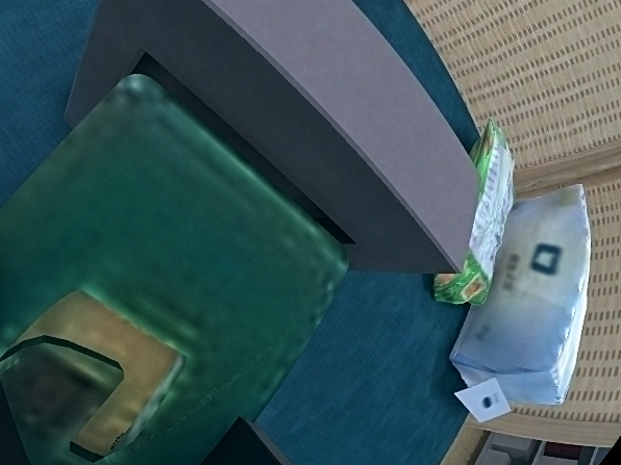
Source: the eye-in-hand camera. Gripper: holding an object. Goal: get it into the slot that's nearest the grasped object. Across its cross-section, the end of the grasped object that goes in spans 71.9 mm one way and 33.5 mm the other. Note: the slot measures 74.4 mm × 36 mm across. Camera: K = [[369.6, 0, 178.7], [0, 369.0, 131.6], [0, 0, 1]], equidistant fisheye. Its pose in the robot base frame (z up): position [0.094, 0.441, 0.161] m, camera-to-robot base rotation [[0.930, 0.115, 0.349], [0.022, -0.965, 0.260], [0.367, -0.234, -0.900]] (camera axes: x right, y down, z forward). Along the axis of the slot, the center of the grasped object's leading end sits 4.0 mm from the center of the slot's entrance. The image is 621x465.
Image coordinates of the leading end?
(226,181)
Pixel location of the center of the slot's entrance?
(227,169)
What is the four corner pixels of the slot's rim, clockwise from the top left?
(140,46), (357,243), (278,243), (107,99)
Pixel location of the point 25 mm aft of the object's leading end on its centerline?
(172,261)
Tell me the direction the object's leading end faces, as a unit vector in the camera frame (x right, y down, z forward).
[0.55, -0.73, 0.41]
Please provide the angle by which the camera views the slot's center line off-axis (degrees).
66
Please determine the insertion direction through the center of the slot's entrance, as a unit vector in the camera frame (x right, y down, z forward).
[0.55, -0.72, 0.41]
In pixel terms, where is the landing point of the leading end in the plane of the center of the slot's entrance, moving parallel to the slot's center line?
(233,170)
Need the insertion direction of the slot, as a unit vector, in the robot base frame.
[0.57, 0.82, 0.00]
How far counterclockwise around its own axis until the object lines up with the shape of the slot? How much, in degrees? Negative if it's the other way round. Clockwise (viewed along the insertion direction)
-1
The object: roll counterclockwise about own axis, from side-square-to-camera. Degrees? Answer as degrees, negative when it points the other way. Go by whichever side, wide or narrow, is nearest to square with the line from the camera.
-19
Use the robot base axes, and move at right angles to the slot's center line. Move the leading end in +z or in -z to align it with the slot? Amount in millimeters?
2.1 mm -z
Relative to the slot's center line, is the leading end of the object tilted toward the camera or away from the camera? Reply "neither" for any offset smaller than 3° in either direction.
neither
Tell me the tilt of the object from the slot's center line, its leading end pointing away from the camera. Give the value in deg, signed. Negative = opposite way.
0
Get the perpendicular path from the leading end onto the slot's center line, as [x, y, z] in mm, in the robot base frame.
[-0.7, 0.5, -2.1]
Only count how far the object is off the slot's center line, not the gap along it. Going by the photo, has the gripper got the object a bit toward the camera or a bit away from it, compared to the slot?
A bit toward the camera, 1.7 mm.
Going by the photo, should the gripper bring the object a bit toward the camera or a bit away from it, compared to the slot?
A bit away from the camera, 1.7 mm.
